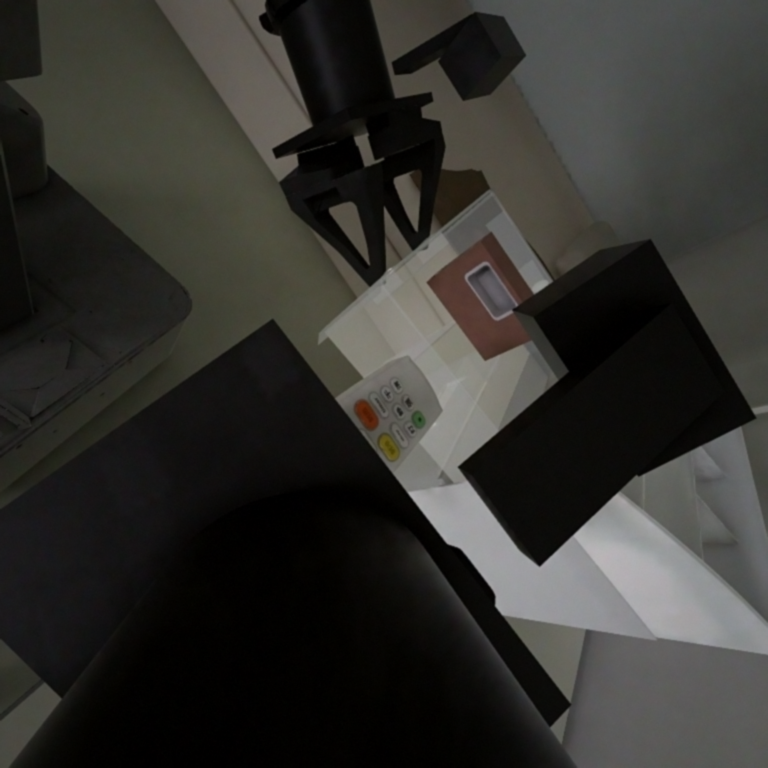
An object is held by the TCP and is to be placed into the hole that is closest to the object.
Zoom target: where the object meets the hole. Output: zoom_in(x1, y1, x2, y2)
zoom_in(340, 170, 640, 470)
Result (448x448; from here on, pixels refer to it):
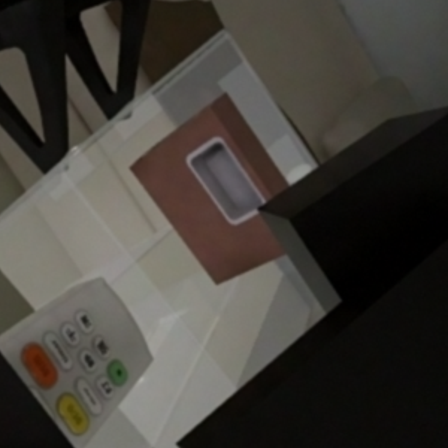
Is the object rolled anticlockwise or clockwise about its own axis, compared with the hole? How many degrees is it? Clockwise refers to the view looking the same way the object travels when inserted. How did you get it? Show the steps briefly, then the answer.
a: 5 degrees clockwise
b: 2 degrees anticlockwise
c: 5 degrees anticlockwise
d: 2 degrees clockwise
Across its leading end, its midline runs from (99, 288) to (137, 347)
Matched to the hole, that would run from (98, 288) to (139, 347)
So it's rolled about 5° clockwise
=> a
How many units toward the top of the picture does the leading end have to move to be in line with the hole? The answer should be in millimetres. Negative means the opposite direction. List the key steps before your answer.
Leading end at (118, 318), hole at (226, 182)
Gap along the axis ≈ 130.2 mm
Pushed straight in, it lands at (222, 180)
Its miss has a component of 1.6 px toward the top of the picture
Scale that way ≈ 1.75 px/mm
Offset = 1.6 / 1.75 = 0.9 mm
=> -0.9
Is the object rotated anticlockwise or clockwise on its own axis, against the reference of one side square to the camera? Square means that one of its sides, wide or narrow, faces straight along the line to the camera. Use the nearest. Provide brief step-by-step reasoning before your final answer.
Across its leading end, its midline runs from (99, 288) to (137, 347)
Square to the camera, that would run from (93, 292) to (143, 344)
So it's rolled about 19° clockwise
=> Clockwise
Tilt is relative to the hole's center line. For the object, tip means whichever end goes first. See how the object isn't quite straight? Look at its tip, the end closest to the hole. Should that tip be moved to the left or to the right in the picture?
Left
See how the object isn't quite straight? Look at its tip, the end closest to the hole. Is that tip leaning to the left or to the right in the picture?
Right
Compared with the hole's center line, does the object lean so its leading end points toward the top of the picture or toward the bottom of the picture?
Up
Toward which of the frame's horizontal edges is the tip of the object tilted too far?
Toward the top edge
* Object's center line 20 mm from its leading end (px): (85, 349)
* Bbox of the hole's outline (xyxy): [188, 139, 264, 222]
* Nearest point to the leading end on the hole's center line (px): (123, 321)
